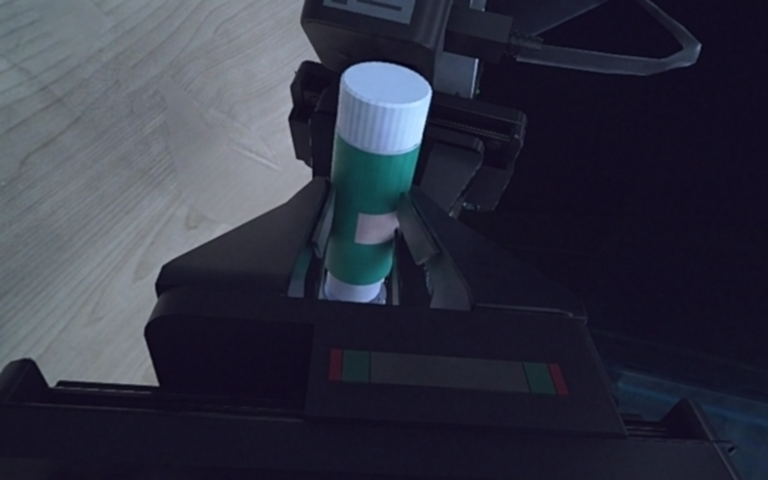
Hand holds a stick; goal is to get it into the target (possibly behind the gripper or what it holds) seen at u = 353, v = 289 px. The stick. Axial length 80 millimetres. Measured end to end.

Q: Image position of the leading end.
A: (354, 282)

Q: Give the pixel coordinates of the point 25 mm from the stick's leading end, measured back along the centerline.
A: (361, 234)

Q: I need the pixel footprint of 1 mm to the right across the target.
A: 2.7

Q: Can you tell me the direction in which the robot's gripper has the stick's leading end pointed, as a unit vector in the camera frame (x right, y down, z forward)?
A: [-0.15, 0.71, 0.69]

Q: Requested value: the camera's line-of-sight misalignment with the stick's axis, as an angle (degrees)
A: 40°

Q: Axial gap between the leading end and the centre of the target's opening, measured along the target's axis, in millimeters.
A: 1.8 mm

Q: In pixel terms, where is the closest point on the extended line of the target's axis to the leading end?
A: (354, 286)

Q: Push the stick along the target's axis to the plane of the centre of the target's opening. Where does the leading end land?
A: (353, 285)

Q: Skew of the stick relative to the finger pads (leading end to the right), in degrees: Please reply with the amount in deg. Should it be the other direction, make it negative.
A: -1

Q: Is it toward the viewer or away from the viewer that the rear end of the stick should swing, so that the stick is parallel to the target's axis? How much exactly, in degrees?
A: 0°

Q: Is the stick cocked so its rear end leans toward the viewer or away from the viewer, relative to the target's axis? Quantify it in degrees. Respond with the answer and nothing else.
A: 0°

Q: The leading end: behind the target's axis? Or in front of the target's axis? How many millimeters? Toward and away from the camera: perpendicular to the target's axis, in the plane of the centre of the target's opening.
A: behind, 1.8 mm

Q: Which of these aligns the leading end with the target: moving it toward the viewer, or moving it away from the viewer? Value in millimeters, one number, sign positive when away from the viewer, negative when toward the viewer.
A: -1.8
